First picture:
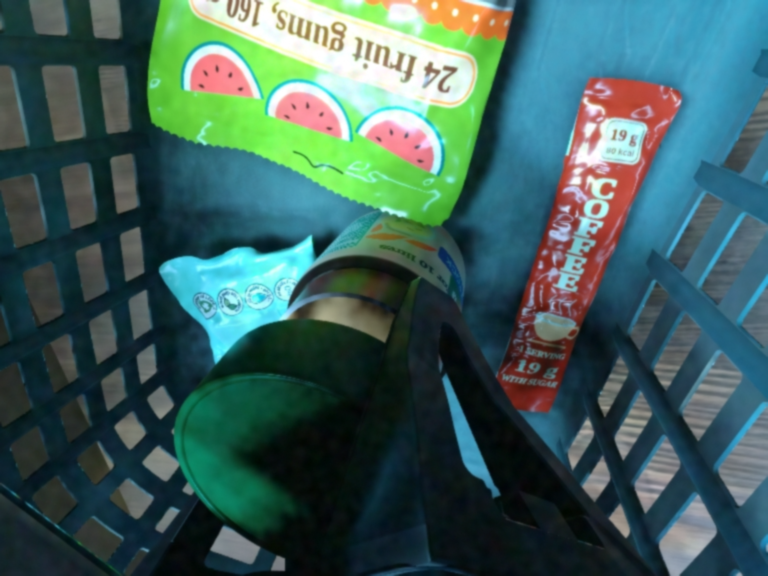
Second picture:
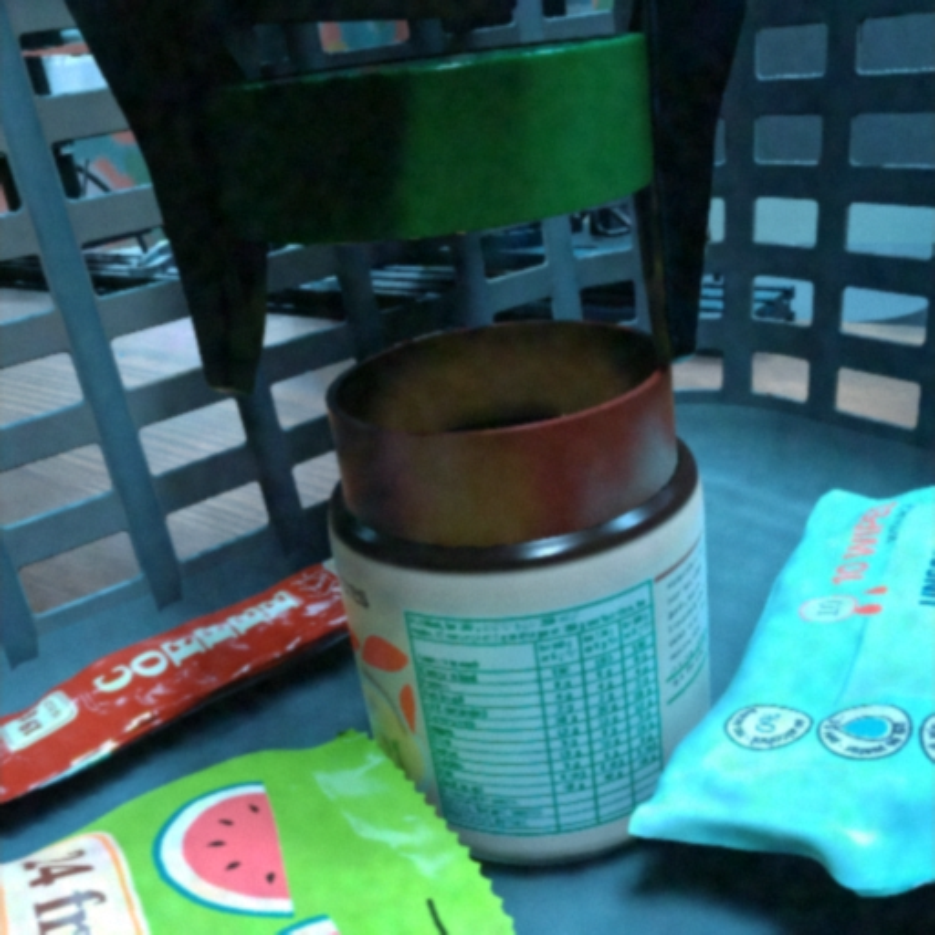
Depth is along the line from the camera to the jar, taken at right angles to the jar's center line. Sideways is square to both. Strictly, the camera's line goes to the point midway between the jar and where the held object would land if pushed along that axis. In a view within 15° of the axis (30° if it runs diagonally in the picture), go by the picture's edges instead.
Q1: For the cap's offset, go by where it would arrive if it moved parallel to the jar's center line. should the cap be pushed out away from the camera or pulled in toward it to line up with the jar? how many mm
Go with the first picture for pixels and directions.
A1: pushed out away from the camera, 5.5 mm
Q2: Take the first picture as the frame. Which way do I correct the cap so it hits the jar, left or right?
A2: left
